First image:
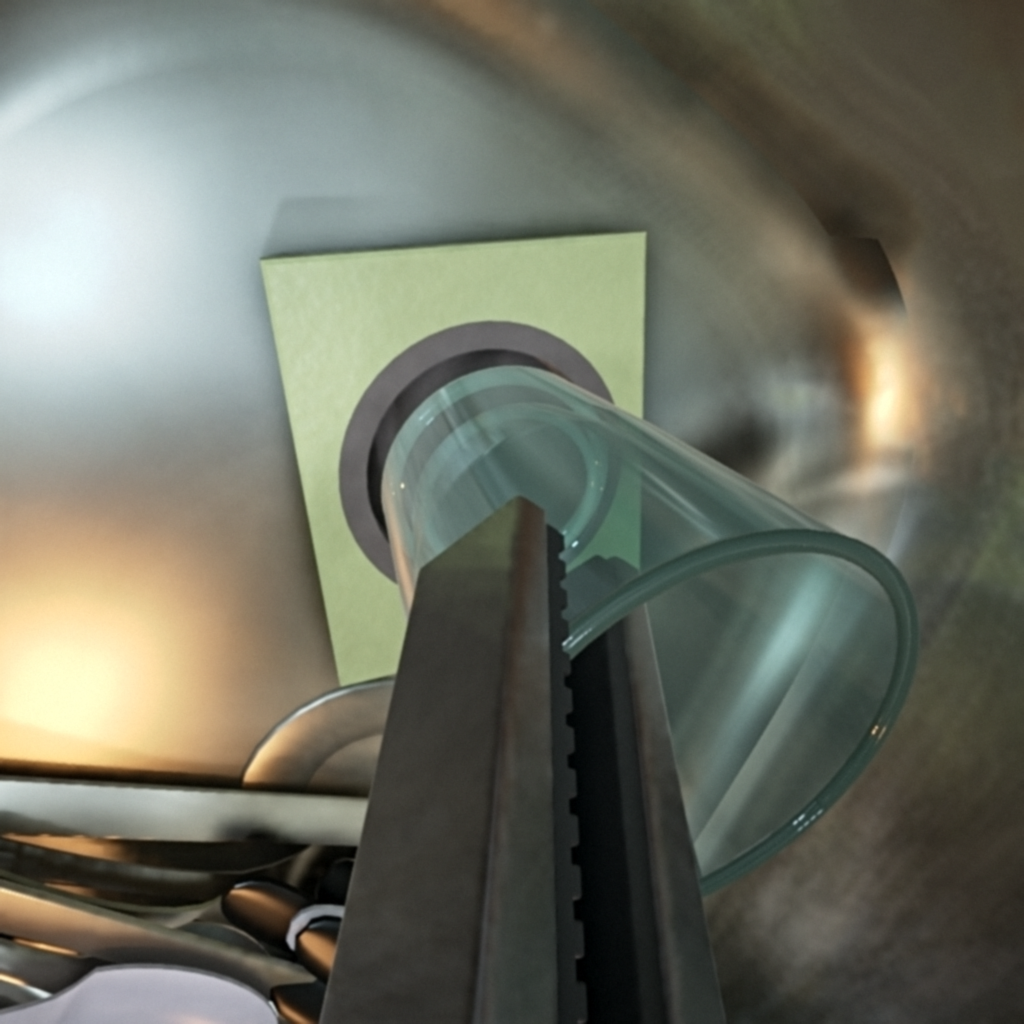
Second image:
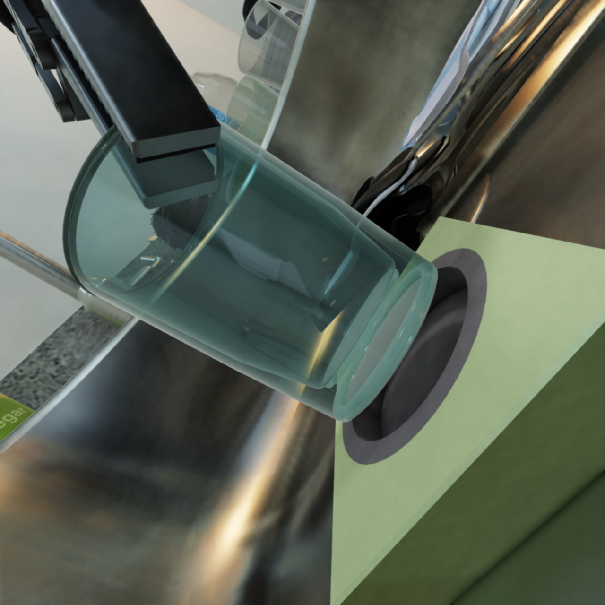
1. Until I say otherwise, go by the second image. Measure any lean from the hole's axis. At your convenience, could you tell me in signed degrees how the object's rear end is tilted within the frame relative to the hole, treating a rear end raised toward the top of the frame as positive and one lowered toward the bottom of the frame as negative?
+2°
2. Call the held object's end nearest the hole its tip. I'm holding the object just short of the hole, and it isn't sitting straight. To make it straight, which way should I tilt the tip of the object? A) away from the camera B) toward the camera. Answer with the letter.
A
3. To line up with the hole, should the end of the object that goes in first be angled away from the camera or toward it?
away
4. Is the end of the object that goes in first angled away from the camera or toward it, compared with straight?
toward
